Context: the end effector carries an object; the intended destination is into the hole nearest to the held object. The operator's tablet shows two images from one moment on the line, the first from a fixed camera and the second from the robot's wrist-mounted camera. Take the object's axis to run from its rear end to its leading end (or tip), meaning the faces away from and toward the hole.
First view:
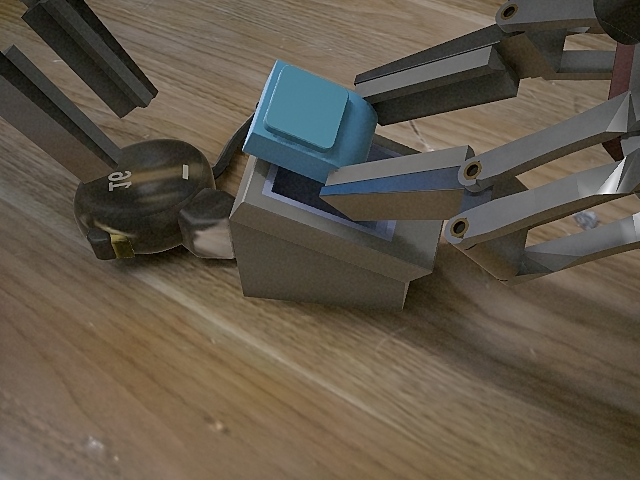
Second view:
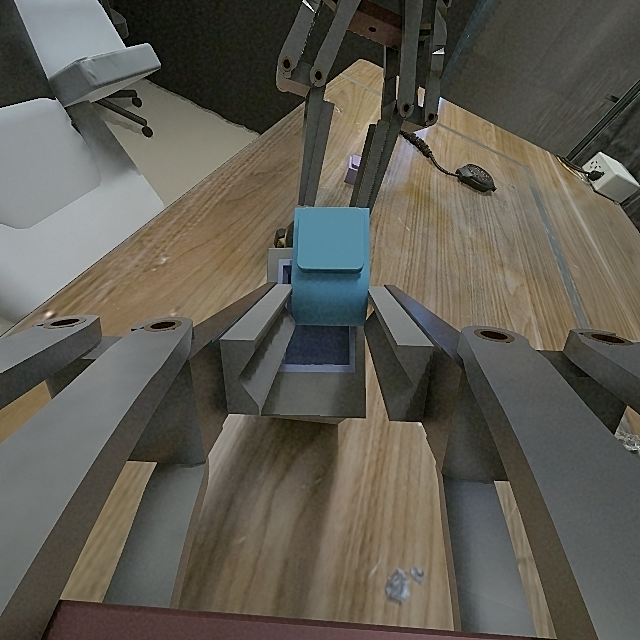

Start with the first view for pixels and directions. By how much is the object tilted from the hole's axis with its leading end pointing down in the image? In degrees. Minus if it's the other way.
1
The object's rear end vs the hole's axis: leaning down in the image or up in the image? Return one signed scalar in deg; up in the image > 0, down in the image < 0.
1
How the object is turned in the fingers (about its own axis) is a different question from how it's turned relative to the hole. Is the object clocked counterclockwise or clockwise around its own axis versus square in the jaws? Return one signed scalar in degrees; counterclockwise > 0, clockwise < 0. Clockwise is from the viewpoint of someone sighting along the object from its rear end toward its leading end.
0
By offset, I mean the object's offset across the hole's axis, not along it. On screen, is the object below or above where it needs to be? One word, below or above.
above
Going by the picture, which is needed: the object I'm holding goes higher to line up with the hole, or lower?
lower
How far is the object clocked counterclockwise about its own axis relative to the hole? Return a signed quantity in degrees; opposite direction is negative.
-1
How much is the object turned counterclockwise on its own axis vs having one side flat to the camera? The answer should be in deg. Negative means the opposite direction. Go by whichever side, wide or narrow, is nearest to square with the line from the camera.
17
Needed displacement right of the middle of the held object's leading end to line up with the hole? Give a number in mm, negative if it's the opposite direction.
14.3
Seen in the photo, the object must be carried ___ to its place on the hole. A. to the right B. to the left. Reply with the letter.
A
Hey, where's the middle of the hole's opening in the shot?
(339, 175)
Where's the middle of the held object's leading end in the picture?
(310, 139)
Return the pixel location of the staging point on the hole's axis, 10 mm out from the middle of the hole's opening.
(348, 167)
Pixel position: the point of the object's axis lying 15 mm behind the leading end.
(321, 124)
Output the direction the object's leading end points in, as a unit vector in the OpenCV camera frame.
[-0.29, 0.24, 0.92]
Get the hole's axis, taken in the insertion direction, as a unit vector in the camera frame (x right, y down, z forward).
[-0.31, 0.22, 0.93]
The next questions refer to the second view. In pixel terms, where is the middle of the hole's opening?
(315, 313)
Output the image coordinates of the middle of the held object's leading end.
(330, 276)
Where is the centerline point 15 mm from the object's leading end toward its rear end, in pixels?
(330, 264)
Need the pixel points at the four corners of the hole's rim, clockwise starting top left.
(282, 265), (349, 264), (350, 365), (279, 364)
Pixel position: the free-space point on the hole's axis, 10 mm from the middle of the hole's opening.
(313, 309)
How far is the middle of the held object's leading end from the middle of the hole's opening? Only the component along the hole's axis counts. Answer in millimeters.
5.7 mm
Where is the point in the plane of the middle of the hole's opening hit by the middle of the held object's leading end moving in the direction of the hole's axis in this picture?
(330, 279)
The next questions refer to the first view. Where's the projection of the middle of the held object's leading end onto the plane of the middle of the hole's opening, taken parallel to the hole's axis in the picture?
(306, 144)
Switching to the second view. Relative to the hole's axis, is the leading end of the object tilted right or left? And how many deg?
1° left
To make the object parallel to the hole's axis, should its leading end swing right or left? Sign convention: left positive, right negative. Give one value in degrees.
-1
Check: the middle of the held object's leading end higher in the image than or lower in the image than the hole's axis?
Higher
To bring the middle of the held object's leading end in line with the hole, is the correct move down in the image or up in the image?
Down
